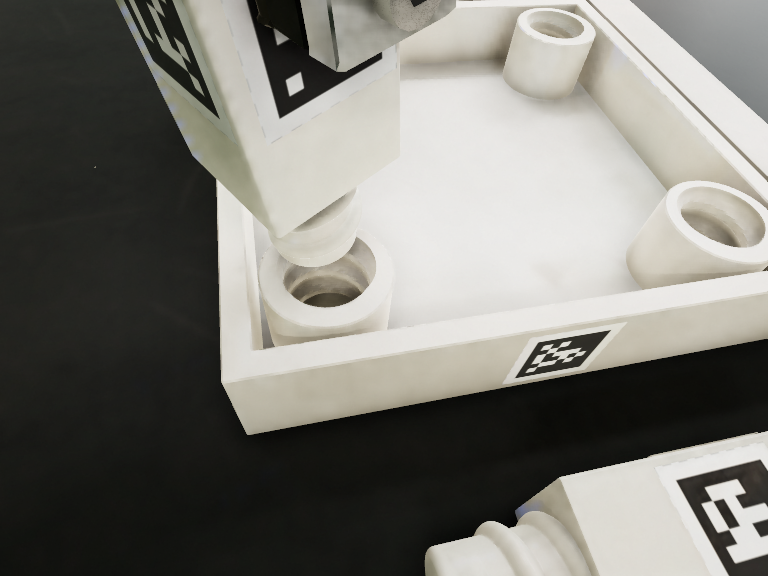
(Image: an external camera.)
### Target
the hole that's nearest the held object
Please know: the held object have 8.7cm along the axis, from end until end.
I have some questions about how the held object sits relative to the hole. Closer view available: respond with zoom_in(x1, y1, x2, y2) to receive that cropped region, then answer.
zoom_in(110, 0, 520, 410)
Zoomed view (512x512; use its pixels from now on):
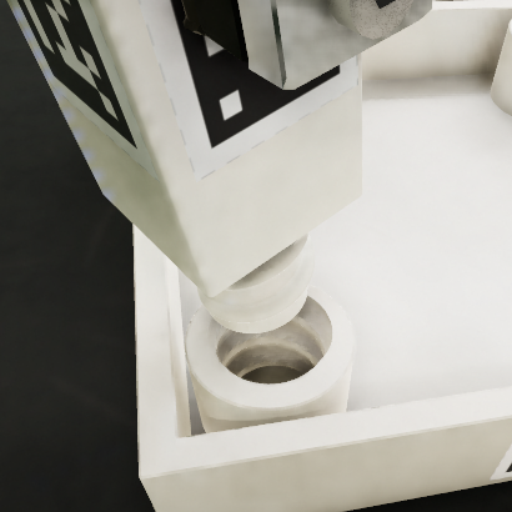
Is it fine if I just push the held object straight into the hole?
No. Tilt the held object's top 6 deg right and 4 deg away from the camera, pivoting on its leading end. Move the held object 2.3 mm right and 7.6 mm towards the camera. Then slide it straight in.
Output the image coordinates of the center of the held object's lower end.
[257, 294]
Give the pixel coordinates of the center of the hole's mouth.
[271, 332]
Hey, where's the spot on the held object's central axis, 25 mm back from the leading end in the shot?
[232, 197]
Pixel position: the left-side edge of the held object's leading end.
[206, 300]
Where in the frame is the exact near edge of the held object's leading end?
[260, 336]
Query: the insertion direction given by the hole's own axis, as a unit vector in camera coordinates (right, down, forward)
[-0.07, 0.59, 0.80]
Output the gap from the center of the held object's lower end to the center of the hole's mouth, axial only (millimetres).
2.7
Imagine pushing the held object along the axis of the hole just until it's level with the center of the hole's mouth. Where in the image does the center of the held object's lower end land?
[258, 303]
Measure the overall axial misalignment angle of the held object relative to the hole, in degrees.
7
